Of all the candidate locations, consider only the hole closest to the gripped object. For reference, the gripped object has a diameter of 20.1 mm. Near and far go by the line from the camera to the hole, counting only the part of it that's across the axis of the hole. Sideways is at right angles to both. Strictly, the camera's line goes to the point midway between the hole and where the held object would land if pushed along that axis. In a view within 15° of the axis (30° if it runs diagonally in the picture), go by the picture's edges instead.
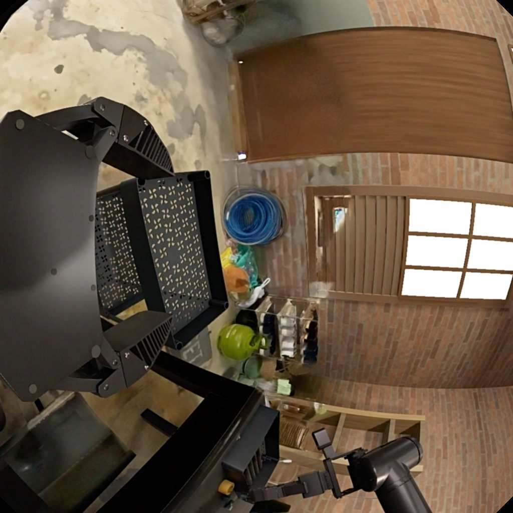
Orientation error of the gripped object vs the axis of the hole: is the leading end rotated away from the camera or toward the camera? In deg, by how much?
Unclear from this view: somewhere between 13 degrees toward and 15 degrees away. A closer look or another angle would help.

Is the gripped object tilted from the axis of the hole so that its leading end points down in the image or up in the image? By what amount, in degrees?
Can't tell exactly from this view: somewhere between 10 degrees up and 17 degrees down. A closer look or another angle would help.

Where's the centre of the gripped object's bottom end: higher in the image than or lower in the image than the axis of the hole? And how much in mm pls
Hard to tell from this view: probably between 2.0 mm higher and 9.0 mm lower. I'd look again from closer, or from another side.
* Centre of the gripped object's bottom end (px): [240, 495]
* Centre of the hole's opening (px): [230, 489]
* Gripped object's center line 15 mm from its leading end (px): [247, 497]
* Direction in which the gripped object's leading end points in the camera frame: [-0.98, -0.07, 0.19]
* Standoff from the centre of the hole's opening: 30.4 mm
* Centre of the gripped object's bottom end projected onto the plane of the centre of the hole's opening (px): [228, 490]
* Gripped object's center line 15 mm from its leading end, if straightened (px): [247, 498]
